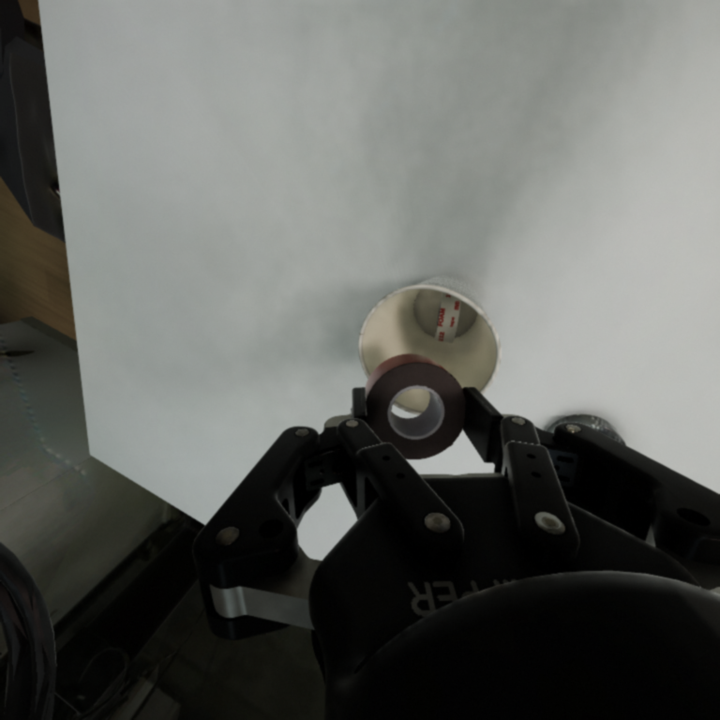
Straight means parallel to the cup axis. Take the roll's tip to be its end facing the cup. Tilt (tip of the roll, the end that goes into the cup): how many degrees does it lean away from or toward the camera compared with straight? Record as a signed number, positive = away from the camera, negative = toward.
17.5°
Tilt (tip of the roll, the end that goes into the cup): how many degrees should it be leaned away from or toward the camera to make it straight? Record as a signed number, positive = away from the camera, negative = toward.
-17.5°
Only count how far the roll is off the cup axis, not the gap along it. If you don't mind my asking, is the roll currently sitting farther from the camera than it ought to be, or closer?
farther
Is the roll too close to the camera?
No.
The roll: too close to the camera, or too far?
Too far
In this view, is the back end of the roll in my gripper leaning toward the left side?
No
